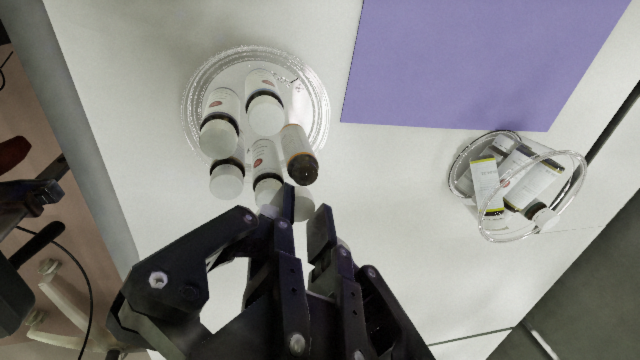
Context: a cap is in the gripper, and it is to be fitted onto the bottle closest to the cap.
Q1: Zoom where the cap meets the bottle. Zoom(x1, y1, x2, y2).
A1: zoom(250, 140, 350, 240)
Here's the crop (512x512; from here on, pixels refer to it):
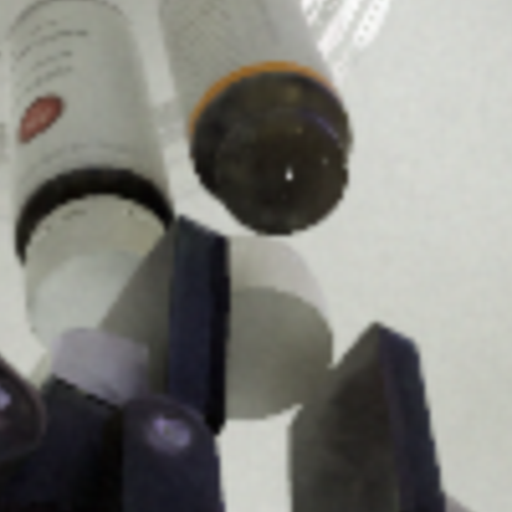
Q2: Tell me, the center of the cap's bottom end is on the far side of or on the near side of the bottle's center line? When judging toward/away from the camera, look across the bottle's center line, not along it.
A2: far side
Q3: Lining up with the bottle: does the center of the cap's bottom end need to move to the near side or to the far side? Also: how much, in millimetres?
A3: 6.3 mm to the near side
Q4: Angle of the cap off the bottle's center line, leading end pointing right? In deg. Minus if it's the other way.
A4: 1
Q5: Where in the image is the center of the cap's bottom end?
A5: (241,298)
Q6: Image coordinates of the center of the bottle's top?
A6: (285,183)
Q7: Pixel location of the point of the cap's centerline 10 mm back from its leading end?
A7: (250,341)
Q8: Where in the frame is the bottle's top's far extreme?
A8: (298,233)
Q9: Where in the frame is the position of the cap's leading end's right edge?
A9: (314,277)
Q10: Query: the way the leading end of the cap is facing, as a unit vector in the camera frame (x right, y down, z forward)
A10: [-0.19, -0.50, 0.85]
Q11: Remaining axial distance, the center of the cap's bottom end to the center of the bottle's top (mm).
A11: 14.2 mm
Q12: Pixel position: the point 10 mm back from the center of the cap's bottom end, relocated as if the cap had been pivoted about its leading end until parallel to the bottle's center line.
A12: (253,345)
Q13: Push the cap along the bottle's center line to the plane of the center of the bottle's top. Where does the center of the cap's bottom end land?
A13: (225,238)
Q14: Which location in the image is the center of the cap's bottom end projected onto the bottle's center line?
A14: (304,241)
